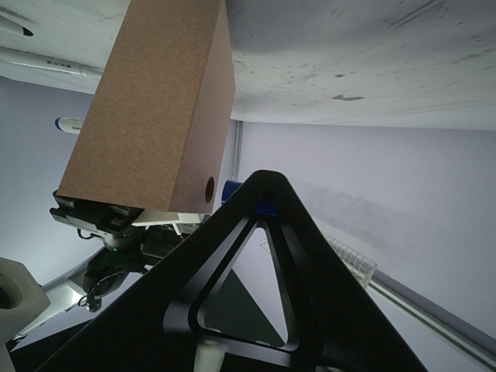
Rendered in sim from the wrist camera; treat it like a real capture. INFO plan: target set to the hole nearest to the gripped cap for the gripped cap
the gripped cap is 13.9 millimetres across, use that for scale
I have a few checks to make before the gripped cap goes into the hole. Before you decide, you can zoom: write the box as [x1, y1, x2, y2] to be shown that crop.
[180, 140, 280, 240]
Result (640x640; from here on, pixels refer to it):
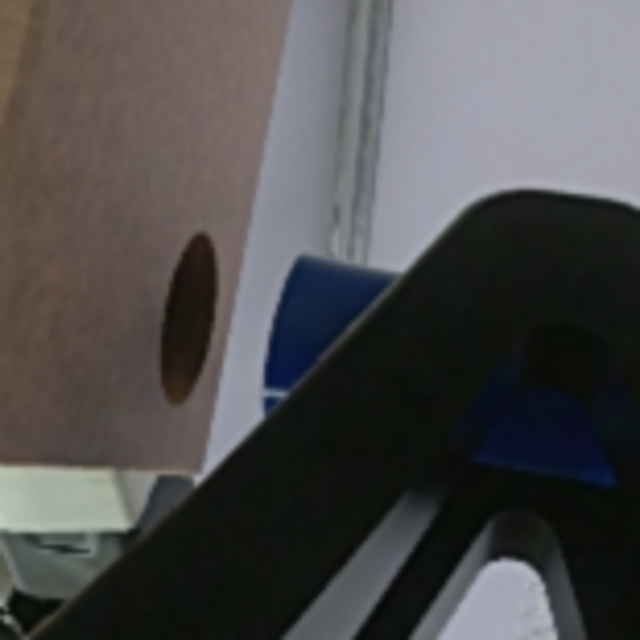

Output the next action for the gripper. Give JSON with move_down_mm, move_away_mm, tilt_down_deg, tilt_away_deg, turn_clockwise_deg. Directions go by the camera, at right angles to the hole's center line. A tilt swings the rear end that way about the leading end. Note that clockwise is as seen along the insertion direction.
{"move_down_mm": -0.3, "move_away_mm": 1.8, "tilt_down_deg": -3, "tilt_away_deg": 0, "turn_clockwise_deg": 0}
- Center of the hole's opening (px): (191, 319)
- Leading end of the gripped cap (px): (286, 337)
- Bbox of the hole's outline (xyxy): [160, 232, 217, 407]
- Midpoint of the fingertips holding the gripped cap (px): (550, 323)
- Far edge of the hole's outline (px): (214, 323)
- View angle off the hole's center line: 74°
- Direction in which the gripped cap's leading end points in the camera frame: [-0.98, -0.19, 0.06]
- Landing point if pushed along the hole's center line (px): (184, 322)
